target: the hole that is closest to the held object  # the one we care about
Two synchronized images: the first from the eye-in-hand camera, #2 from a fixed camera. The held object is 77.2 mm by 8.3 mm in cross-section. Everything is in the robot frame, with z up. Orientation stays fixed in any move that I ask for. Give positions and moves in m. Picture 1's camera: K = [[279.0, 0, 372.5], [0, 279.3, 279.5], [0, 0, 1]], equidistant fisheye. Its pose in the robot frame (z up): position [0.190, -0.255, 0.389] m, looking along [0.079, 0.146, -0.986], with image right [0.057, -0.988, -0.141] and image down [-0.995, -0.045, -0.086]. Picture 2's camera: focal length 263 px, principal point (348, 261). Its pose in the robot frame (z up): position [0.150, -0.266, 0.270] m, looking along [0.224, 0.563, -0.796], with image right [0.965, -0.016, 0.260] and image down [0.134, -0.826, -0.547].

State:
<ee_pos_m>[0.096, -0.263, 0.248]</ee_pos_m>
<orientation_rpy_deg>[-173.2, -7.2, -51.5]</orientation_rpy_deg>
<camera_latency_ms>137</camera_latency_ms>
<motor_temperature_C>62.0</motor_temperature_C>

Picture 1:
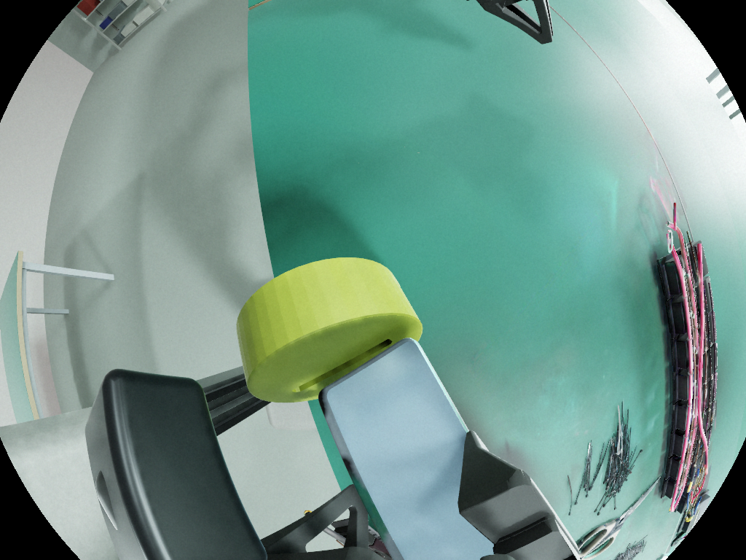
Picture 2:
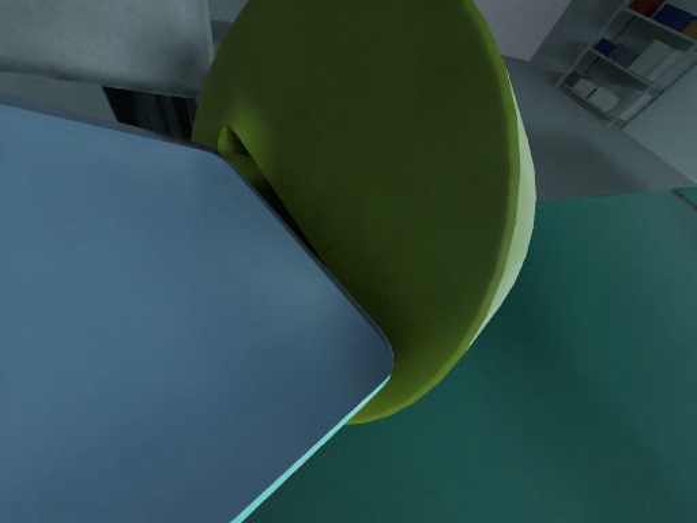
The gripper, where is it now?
[0.096, -0.263, 0.248]

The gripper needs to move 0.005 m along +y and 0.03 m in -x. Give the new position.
[0.066, -0.258, 0.248]
